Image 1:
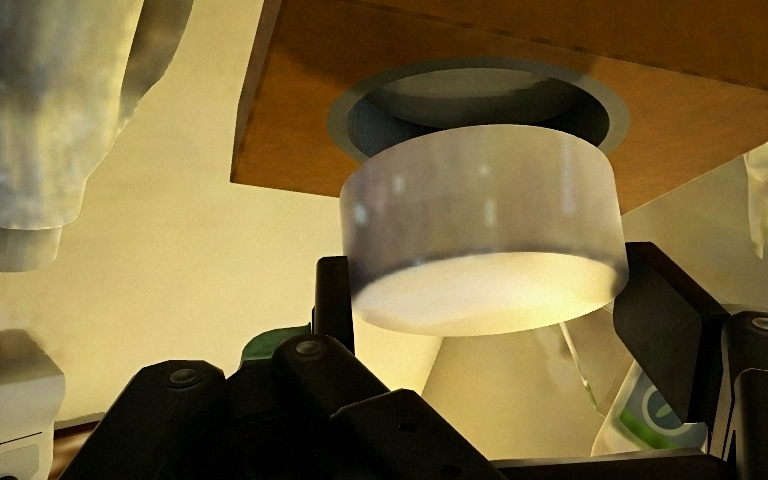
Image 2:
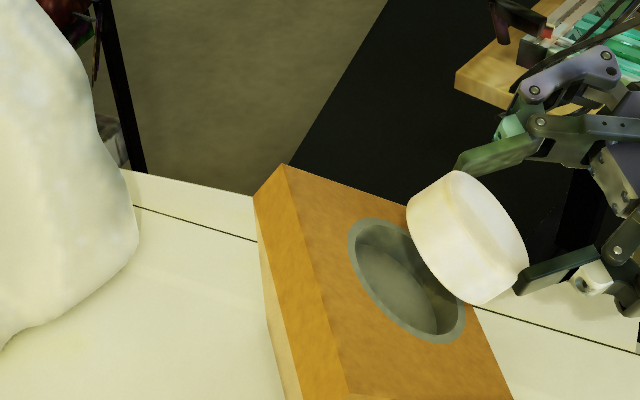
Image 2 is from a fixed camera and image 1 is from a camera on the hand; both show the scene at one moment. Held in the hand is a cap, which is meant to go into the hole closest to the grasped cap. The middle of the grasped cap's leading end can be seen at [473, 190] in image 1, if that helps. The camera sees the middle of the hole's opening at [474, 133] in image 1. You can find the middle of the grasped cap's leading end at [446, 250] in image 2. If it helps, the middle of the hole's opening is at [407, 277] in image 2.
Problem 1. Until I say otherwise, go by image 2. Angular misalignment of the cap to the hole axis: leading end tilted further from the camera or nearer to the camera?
nearer
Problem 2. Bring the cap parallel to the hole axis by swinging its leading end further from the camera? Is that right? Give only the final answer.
yes
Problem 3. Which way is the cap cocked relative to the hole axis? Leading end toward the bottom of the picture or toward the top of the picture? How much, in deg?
7° up
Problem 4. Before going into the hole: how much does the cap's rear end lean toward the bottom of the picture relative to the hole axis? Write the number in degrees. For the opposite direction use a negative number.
7
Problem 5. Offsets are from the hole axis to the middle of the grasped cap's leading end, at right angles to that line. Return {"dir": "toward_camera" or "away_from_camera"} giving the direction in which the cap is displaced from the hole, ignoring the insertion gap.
{"dir": "away_from_camera"}
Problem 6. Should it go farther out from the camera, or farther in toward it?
Farther in toward the camera, 11.6 mm.
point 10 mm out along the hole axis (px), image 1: [474, 170]
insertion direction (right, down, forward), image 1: [0.04, -0.96, 0.29]
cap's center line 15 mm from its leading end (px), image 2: [471, 234]
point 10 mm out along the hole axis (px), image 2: [421, 265]
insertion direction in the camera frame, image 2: [-0.59, 0.63, 0.51]
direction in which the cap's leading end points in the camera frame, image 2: [-0.69, 0.54, 0.47]
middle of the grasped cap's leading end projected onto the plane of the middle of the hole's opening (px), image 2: [420, 274]
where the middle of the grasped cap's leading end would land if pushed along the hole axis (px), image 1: [474, 112]
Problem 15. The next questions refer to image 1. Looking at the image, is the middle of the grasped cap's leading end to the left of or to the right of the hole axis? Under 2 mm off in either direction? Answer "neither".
neither
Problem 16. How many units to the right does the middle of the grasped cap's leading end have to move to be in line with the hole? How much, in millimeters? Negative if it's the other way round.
0.2
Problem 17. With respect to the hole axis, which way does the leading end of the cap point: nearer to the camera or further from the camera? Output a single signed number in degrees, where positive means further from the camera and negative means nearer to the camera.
5
